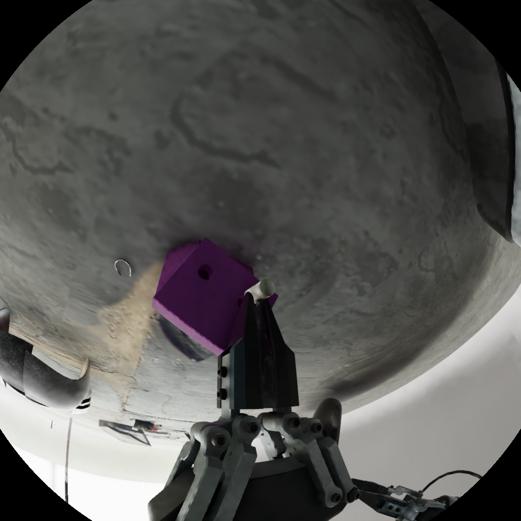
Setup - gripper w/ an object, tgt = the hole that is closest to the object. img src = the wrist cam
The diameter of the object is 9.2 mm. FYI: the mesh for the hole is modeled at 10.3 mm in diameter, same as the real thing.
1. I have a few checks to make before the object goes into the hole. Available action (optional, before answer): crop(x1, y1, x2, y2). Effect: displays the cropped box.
crop(190, 240, 290, 340)
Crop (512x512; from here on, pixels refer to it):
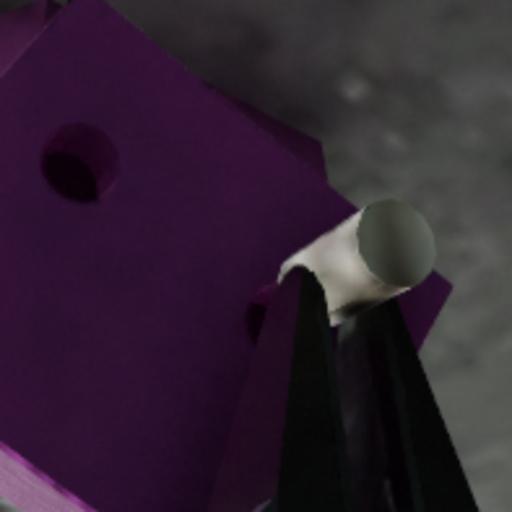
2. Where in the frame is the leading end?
(314, 289)
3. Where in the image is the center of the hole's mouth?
(283, 322)
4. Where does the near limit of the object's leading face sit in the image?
(282, 306)
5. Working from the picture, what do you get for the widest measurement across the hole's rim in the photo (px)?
82 px
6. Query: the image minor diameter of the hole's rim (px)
72 px
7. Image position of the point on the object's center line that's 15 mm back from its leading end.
(383, 250)
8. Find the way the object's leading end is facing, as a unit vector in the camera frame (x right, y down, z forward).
[-0.49, 0.39, 0.78]
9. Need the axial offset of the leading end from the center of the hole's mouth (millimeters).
16.5 mm
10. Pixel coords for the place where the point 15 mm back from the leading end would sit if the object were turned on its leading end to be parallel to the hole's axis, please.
(381, 253)
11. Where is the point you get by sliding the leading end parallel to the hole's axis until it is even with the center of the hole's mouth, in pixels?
(256, 320)
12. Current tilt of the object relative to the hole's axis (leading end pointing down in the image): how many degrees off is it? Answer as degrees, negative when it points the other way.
1
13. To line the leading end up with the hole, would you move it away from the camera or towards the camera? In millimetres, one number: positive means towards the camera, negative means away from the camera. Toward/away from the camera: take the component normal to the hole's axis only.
-3.2
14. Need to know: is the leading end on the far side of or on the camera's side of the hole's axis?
Camera's side
